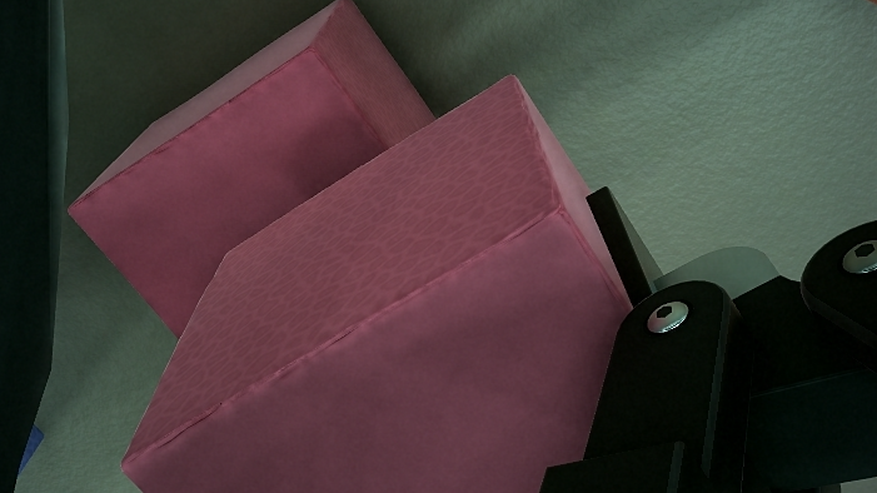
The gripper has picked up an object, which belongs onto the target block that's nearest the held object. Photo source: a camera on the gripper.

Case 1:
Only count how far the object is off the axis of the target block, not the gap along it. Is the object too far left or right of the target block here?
right
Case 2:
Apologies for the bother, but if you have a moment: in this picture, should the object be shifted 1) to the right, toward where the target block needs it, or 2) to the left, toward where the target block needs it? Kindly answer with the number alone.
2
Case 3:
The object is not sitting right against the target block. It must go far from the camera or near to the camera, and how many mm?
Far from the camera, by 6 mm.
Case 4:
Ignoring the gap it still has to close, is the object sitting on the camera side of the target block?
Yes
